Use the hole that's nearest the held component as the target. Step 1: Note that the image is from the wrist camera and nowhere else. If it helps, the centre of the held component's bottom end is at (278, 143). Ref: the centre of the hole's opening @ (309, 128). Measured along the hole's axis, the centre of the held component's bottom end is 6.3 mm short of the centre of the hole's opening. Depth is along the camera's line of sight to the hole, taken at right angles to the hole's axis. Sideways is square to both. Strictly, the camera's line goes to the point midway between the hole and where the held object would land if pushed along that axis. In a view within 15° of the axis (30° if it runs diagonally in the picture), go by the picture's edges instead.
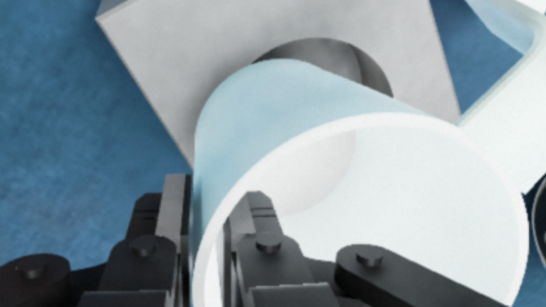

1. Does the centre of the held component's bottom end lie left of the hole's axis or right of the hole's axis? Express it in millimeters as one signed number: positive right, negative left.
-13.6
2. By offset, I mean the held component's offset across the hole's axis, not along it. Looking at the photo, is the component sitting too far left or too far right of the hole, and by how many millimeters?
Too far left, 13.6 mm
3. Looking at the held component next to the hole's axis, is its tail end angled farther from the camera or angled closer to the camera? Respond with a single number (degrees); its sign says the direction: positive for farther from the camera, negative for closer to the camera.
-6.0
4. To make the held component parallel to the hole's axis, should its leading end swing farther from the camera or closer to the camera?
Closer
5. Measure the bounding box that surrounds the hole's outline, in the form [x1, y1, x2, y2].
[219, 37, 394, 206]
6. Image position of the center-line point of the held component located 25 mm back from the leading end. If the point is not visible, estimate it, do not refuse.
(292, 164)
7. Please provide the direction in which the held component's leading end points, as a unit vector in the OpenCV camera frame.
[-0.17, -0.38, 0.91]
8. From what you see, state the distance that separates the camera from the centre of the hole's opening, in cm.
22.1 cm
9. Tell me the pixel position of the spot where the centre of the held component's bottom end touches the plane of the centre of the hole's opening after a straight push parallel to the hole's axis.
(275, 136)
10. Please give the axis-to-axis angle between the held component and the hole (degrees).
6.4
